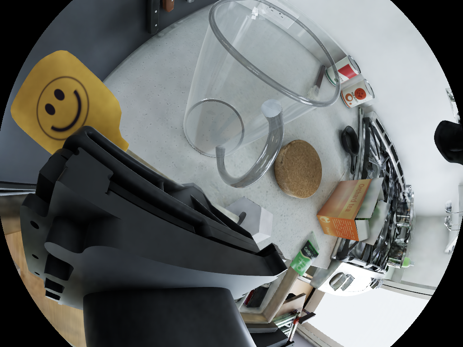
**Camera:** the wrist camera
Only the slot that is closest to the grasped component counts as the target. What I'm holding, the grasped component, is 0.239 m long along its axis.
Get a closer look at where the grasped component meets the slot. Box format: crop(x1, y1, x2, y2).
crop(190, 160, 290, 260)
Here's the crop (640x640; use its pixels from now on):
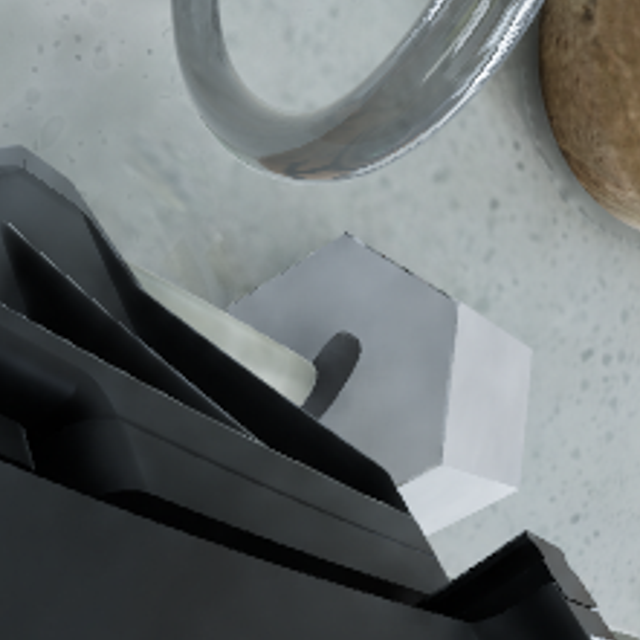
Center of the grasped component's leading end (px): (291, 403)
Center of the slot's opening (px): (324, 379)
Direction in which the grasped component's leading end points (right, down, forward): [0.50, 0.49, 0.71]
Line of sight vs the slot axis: 33.2°
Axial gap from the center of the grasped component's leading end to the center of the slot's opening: 10 mm
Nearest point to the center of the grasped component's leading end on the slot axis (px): (299, 368)
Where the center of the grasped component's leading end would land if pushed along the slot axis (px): (317, 413)
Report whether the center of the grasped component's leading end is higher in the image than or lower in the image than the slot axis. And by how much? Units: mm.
Lower, 7 mm
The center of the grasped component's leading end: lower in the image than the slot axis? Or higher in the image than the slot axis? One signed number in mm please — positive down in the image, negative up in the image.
7
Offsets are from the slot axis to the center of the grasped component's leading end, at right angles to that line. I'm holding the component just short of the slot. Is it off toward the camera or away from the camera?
It's off toward the camera.
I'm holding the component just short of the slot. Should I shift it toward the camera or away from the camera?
I should shift it away from the camera.
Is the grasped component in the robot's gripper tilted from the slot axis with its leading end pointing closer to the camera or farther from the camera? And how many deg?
Farther, 1.4°
